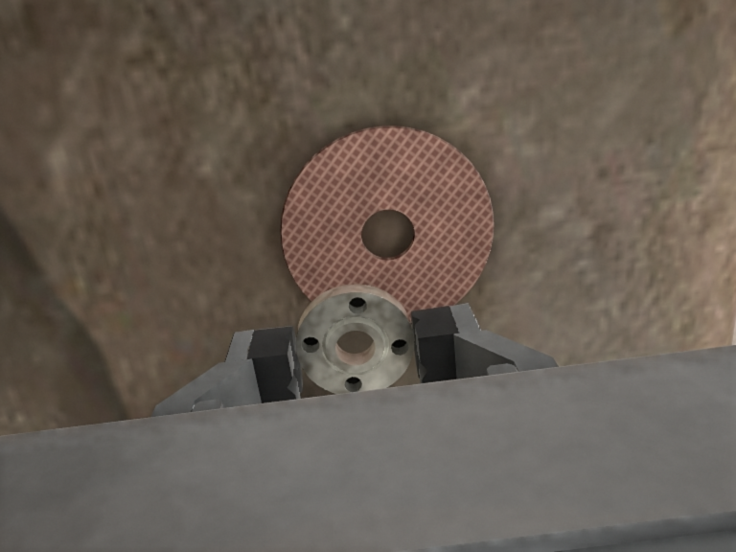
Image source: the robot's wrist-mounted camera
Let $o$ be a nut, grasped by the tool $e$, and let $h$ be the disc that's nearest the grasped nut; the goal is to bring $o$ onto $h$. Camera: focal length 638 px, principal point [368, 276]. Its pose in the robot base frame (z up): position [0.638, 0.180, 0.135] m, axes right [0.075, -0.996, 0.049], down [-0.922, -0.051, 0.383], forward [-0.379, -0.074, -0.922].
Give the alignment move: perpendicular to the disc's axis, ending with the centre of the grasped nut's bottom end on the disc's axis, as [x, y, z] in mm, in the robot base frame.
[17.2, -9.8, 0.0]

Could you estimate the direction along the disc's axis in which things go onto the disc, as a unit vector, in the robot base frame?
[0.00, 0.00, -1.00]

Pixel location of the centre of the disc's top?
[388, 235]

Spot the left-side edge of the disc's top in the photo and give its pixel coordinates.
[281, 250]

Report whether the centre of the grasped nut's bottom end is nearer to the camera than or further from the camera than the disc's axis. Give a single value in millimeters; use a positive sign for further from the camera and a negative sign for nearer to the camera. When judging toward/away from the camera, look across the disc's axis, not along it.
+14.8

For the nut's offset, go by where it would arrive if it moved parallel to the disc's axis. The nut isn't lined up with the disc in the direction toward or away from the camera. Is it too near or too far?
Too far

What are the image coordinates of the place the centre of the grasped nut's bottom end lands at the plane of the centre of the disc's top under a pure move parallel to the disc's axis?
[351, 286]

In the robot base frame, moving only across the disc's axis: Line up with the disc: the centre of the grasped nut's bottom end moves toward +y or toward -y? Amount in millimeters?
-y, 9.8 mm

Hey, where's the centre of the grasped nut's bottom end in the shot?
[354, 336]

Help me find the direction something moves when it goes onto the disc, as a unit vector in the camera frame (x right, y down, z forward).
[-0.05, -0.38, 0.92]

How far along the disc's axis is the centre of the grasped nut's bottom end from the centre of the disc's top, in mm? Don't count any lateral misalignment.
32.9 mm

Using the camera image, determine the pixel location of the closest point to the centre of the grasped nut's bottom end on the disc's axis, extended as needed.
[398, 277]

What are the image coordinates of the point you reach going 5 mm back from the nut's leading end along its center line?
[355, 346]

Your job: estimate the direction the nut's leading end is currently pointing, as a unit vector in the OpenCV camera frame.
[-0.05, -0.39, 0.92]

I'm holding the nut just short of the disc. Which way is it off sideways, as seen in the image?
Left.

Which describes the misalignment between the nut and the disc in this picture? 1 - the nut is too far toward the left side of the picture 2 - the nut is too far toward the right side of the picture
1

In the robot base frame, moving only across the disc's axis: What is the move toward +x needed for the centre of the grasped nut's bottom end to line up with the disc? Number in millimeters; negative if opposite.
+17.2

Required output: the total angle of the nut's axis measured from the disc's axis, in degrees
0°
